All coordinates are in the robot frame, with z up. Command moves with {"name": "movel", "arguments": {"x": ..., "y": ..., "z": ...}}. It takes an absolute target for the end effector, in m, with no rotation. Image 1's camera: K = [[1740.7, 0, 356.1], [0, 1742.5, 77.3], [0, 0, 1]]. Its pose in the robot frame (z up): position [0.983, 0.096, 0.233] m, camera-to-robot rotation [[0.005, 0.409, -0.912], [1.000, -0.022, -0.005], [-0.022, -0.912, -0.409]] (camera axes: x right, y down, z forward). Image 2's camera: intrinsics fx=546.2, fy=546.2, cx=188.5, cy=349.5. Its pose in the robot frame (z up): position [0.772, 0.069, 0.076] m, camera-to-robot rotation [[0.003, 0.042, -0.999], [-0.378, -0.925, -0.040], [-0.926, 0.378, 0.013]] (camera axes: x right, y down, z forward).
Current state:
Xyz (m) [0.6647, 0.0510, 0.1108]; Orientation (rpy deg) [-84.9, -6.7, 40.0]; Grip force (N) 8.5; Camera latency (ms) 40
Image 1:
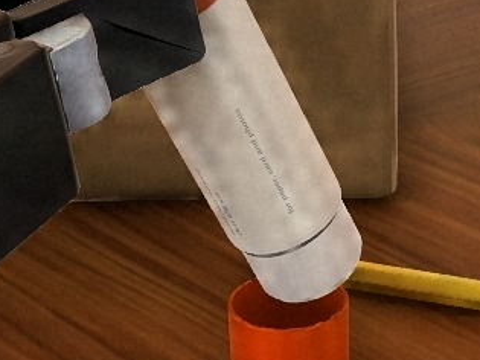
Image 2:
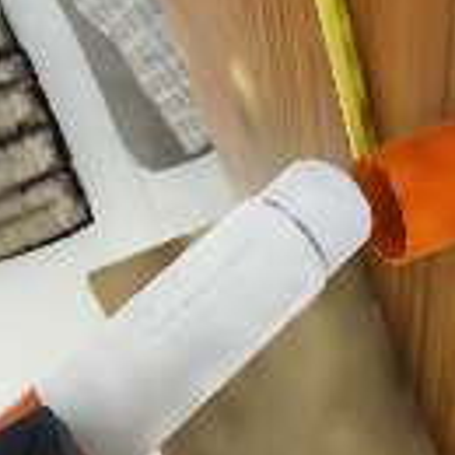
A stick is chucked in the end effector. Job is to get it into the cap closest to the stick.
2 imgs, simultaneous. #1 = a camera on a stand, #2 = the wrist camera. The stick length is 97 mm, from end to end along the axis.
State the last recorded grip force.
8.5 N
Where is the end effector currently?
[0.6647, 0.0510, 0.1108]
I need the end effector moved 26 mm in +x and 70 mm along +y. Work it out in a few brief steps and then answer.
Now at [0.6647, 0.0510, 0.1108]
Move by [0.0260, 0.0700, 0.0000]
x: 0.6647 + 0.0260 = 0.6907
y: 0.0510 + 0.0700 = 0.1210
z: 0.1108 + 0.0000 = 0.1108
Answer: {"name": "movel", "arguments": {"x": 0.6907, "y": 0.1210, "z": 0.1108}}
